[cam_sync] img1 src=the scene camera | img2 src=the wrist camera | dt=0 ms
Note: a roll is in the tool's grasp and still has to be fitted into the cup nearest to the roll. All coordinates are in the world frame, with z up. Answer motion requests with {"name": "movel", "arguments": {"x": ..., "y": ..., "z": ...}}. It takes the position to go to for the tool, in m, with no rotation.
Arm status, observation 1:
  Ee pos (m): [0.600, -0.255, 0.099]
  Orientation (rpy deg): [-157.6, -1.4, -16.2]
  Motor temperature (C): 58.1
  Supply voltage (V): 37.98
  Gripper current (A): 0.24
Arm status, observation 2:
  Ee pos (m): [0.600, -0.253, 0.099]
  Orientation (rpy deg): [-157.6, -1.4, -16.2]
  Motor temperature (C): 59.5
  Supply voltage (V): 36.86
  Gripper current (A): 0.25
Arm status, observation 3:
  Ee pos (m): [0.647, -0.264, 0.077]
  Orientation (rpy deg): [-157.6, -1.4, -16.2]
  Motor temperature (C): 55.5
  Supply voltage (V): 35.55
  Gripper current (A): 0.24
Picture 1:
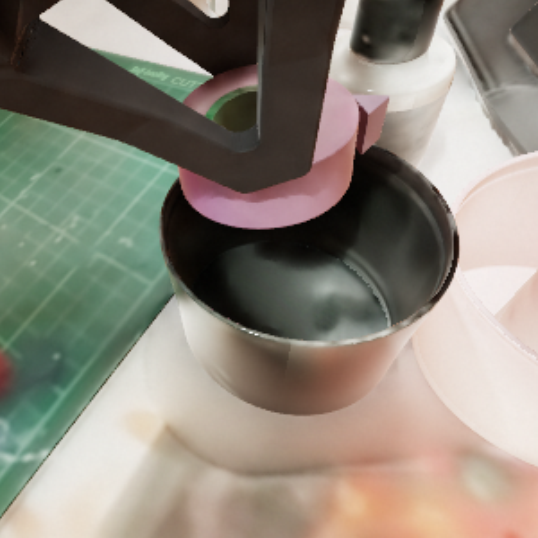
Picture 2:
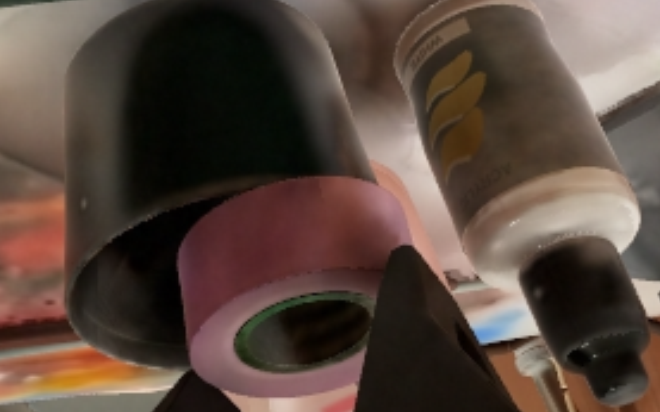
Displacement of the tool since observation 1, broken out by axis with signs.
[0.047, -0.009, -0.022]

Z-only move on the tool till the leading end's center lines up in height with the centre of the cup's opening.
{"name": "movel", "arguments": {"x": 0.647, "y": -0.264, "z": 0.076}}
